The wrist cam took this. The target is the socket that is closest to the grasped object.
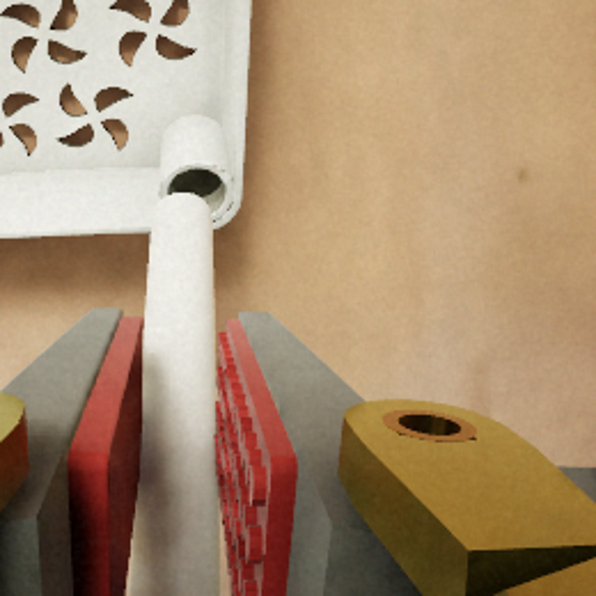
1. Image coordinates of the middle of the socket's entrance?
x=197, y=194
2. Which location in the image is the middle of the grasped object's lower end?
x=182, y=216
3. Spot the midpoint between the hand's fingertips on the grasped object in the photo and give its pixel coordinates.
x=179, y=393
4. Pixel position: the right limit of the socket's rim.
x=226, y=193
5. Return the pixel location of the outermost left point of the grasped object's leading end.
x=152, y=217
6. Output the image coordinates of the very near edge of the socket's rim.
x=196, y=169
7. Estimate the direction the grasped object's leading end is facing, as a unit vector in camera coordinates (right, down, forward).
[0.00, -0.81, 0.59]
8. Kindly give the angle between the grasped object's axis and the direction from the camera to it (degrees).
35°
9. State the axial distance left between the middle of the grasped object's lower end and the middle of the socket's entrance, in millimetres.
8.5 mm
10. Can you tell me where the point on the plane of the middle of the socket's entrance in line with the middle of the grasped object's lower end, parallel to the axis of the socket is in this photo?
x=181, y=195
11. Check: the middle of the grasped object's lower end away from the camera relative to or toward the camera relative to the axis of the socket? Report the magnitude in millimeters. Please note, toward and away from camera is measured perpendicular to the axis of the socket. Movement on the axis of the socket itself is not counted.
away, 0.2 mm
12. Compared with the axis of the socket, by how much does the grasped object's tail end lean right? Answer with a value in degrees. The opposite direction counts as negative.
-1
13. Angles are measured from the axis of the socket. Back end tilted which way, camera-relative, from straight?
Away from the camera.
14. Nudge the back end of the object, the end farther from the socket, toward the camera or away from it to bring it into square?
Toward the camera
